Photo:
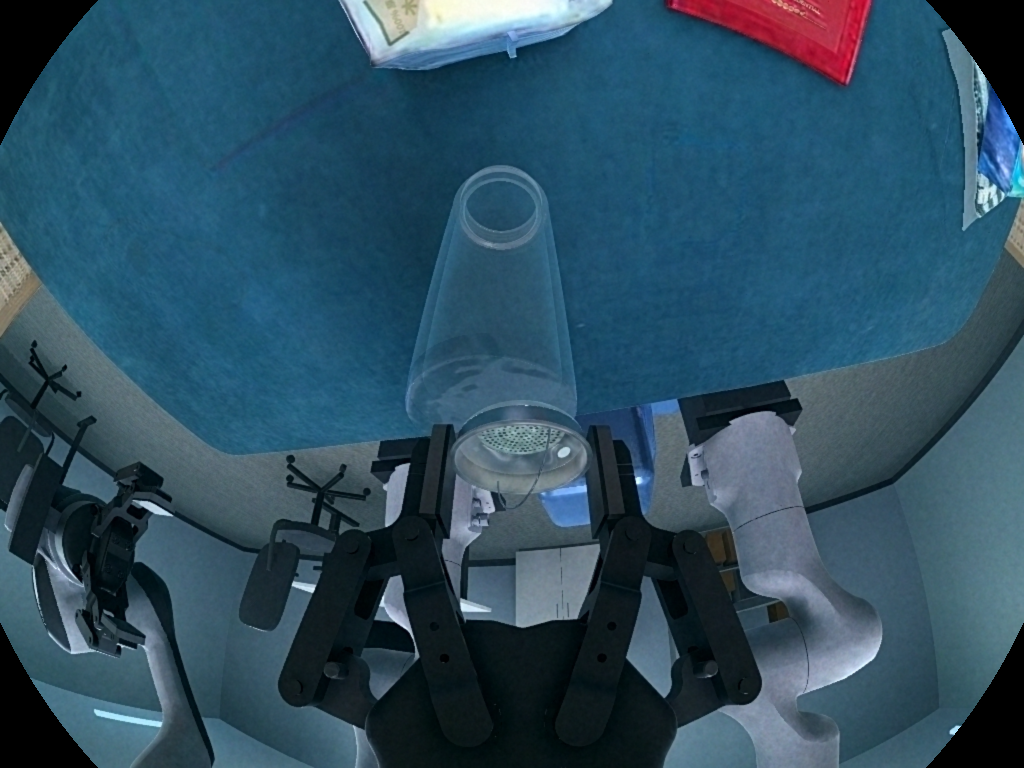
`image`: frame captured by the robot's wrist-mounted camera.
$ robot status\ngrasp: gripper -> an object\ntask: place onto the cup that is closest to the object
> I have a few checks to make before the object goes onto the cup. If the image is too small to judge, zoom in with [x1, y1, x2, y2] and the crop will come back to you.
[270, 220, 680, 630]
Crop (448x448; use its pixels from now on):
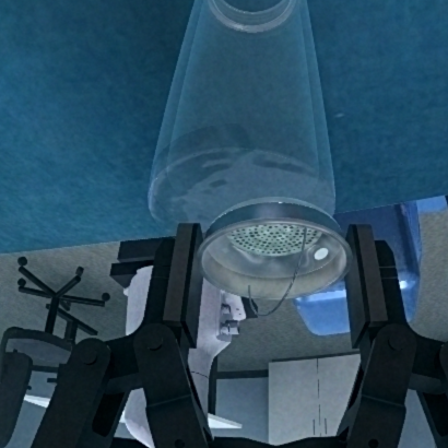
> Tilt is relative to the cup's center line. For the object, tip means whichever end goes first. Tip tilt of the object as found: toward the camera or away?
As found, the tip is tilted 3° away from the camera.
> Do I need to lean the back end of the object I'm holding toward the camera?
No.
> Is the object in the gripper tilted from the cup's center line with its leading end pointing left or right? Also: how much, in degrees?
0°
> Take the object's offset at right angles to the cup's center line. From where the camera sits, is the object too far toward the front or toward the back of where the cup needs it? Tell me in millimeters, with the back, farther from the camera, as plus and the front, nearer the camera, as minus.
+2.8 mm
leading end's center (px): (273,229)
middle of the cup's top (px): (240,212)
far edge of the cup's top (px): (242,257)
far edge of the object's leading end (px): (271,258)
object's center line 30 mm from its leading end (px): (274,307)
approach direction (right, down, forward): [0.00, -0.78, 0.63]
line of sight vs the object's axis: 55°
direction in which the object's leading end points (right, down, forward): [0.00, -0.75, 0.67]
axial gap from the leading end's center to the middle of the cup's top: 5.1 mm
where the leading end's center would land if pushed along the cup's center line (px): (273,217)
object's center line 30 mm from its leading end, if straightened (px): (274,309)
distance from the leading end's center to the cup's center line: 11.9 mm
